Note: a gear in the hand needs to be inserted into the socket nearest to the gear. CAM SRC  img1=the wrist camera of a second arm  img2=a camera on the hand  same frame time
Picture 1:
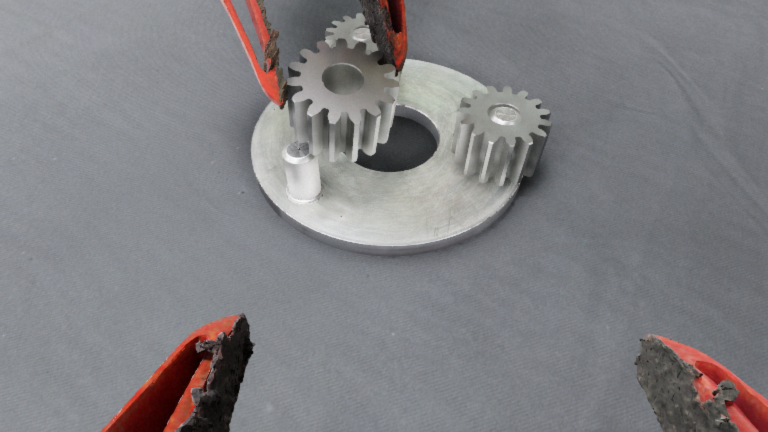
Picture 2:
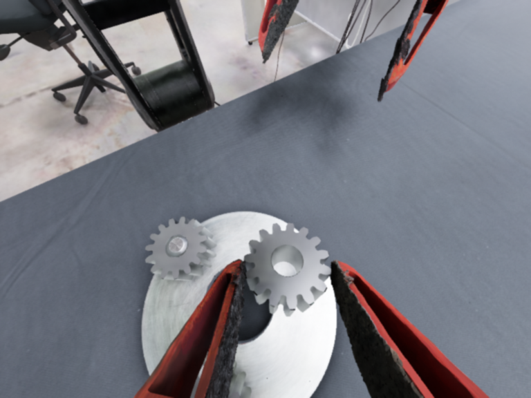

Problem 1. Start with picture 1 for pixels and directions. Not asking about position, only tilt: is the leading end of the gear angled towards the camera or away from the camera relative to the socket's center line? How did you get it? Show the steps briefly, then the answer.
If it were straight, the gear would be seen about 50° from end-on
It's seen about 38° from end-on
Its rear end leans 50 - 38 = 12° towards the camera, so its leading end points away from the camera
Answer: away
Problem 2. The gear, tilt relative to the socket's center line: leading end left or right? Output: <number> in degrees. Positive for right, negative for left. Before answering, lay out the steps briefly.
Leading end at (341, 120)
20 mm back along its center line: (342, 88)
If it were straight, that would be at (338, 80)
The difference has a component of 4.2 px right
At about 2.59 px/mm, that's 4.2 / 2.59 = 1.6 mm
Its rear end leans asin(1.6 / 20) = 5° that way, so its leading end points left
Answer: -5
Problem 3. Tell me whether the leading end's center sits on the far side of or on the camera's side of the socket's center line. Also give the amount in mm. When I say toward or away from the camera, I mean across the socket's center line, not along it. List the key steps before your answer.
Leading end at (341, 120), socket at (388, 135)
Gap along the axis ≈ 32.1 mm
Pushed straight in, it lands at (344, 174)
Its miss has a component of 38.3 px towards the camera
Scale that way ≈ 1.43 px/mm
Offset = 38.3 / 1.43 = 26.8 mm
Answer: camera's side, 26.8 mm
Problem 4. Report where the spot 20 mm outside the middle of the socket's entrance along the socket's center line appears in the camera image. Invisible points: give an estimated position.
(389, 103)
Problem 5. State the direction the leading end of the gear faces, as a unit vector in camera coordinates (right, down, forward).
[-0.10, 0.46, 0.88]
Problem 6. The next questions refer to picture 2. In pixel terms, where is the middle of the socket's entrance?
(239, 300)
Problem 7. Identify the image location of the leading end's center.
(283, 274)
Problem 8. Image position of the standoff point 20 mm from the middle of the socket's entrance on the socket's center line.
(234, 303)
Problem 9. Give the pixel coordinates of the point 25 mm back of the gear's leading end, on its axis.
(287, 260)
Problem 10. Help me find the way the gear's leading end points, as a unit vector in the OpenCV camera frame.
[0.02, 0.60, 0.80]
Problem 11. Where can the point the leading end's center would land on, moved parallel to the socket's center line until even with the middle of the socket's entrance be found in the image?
(281, 276)
